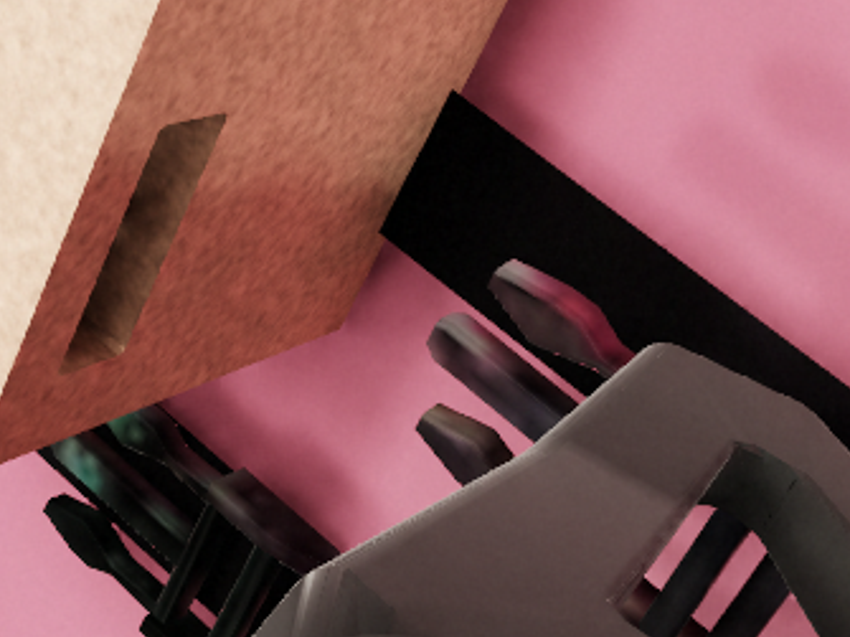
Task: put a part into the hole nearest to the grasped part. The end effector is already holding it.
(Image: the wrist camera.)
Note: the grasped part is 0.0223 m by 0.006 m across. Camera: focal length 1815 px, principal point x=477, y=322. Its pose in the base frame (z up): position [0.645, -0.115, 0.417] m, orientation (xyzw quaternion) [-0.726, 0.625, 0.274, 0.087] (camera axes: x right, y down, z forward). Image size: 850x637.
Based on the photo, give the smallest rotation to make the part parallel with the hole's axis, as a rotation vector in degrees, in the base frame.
[-1, 0, 1]
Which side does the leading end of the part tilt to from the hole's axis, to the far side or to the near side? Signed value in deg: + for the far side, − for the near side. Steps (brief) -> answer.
Leading end at x=440, y=328
30 mm back along its center line: x=722, y=558
If it were straight, that would be at x=722, y=556
The difference has a component of 1.0 px to the far side
At about 1.58 px/mm, that's 1.0 / 1.58 = 0.6 mm
Its back end leans asin(0.6 / 30) = 1° that way, so its leading end points to the near side
Final answer: -1
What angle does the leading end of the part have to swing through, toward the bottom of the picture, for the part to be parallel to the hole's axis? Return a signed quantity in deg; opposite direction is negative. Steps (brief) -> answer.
Leading end at x=440, y=328
30 mm back along its center line: x=722, y=558
If it were straight, that would be at x=722, y=556
The difference has a component of 1.9 px toward the bottom of the picture
At about 12.71 px/mm, that's 1.9 / 12.71 = 0.1 mm
Its back end leans asin(0.1 / 30) = 0° that way
Final answer: 0
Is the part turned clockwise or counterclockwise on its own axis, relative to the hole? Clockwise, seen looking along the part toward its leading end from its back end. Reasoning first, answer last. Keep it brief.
Across its leading end, its midline runs from x=431, y=346 to x=449, y=309
Matched to the hole, that would run from x=429, y=347 to x=450, y=309
So it's rolled about 7° counterclockwise
Final answer: Counterclockwise
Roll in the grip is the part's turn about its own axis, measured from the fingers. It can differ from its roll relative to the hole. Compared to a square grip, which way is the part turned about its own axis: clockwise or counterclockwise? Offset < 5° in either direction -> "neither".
Counterclockwise
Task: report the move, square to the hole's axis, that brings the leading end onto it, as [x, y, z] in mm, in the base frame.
[-0.5, 0.2, 18.5]
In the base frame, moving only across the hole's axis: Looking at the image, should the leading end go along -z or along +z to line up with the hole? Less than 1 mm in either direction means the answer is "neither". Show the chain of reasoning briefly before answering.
Move toward the bottom of the picture ≈ 10.3 mm, along [-0.76, 0.37, 0.53]
Move to the far side ≈ -15.4 mm, along [-0.48, 0.23, -0.85]
z: 10.3 × 0.53 + -15.4 × -0.85 = 18.5 mm
Final answer: +z
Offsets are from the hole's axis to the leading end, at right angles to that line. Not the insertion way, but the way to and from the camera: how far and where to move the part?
15.4 mm closer to the camera
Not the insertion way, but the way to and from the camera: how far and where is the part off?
15.4 mm too far from the camera
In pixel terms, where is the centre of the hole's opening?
x=140, y=247
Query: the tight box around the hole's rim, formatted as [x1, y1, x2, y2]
[55, 111, 229, 378]
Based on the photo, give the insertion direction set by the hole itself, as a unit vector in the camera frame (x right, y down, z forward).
[-0.75, -0.60, 0.30]
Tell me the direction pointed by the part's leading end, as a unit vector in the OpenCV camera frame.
[-0.75, -0.60, 0.28]
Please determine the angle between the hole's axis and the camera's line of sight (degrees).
63°
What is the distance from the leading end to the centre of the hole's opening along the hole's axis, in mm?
18.1 mm
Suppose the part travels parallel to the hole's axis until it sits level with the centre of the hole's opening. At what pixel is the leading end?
x=284, y=202
